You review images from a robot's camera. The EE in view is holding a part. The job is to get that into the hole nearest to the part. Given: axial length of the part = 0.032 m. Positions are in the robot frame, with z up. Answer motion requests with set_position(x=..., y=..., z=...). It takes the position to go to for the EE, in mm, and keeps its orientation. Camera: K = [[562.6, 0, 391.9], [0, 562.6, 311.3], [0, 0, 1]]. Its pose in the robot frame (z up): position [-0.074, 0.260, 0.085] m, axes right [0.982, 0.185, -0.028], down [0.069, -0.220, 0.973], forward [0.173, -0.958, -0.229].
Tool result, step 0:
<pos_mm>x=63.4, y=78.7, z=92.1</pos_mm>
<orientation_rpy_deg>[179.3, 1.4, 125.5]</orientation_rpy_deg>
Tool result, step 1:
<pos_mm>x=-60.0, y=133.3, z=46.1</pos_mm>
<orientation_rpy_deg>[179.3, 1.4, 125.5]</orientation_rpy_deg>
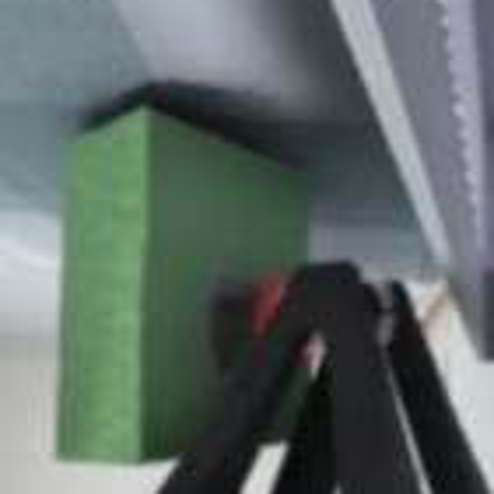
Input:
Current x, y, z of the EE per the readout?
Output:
x=-60.0, y=133.3, z=46.1

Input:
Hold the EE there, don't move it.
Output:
set_position(x=-60.0, y=133.3, z=46.1)
